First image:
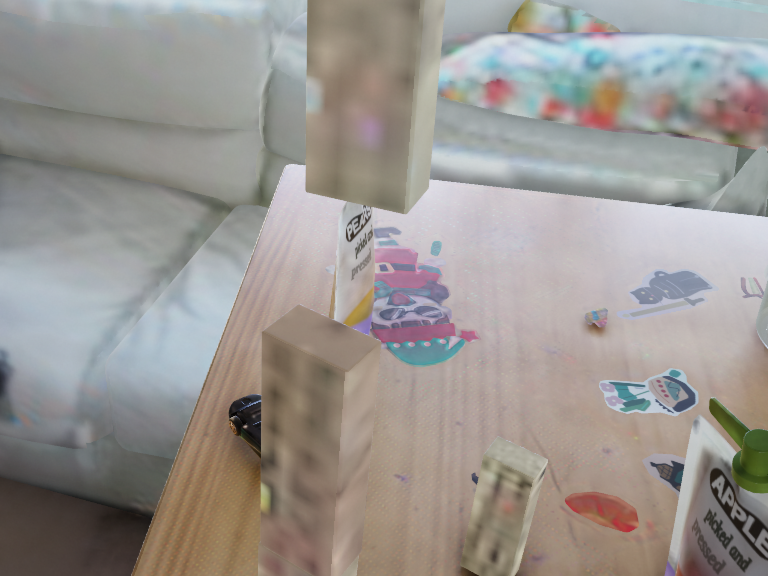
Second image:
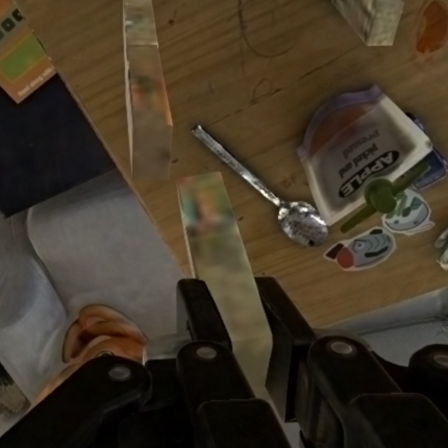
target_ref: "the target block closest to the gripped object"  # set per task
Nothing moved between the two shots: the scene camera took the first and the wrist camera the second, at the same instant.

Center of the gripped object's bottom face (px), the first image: (367, 191)
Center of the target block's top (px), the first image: (321, 335)
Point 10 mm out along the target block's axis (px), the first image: (323, 301)
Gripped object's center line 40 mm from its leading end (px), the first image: (375, 15)
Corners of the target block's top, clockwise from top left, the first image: (259, 330), (298, 301), (383, 340), (347, 373)
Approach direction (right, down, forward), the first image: [-0.08, 0.82, 0.56]
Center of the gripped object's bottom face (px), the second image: (201, 204)
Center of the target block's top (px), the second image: (151, 154)
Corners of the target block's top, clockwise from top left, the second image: (132, 125), (173, 124), (169, 180), (131, 181)
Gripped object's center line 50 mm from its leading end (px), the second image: (227, 303)
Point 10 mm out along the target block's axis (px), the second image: (153, 168)
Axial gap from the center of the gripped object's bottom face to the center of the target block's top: 3.26 cm
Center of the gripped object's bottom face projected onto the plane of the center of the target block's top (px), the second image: (191, 154)
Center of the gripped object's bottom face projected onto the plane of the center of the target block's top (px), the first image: (358, 306)
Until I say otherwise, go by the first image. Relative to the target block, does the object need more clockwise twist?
Yes.
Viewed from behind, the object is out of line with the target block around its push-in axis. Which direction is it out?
Counterclockwise
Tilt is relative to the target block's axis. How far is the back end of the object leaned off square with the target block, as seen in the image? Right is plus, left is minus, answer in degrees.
-2°
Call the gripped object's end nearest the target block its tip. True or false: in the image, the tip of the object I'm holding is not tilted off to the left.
True
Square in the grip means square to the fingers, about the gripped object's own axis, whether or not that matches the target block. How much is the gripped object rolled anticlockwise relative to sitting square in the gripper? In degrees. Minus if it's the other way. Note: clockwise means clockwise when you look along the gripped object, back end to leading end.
+11
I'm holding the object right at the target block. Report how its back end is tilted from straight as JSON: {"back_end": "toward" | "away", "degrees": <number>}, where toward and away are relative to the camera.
{"back_end": "away", "degrees": 2}
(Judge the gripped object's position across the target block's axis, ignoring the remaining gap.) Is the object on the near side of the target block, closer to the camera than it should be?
No
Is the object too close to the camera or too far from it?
Too far
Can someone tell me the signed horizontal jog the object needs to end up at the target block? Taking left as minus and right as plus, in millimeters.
-8.3 mm
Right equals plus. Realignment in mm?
-8.3 mm
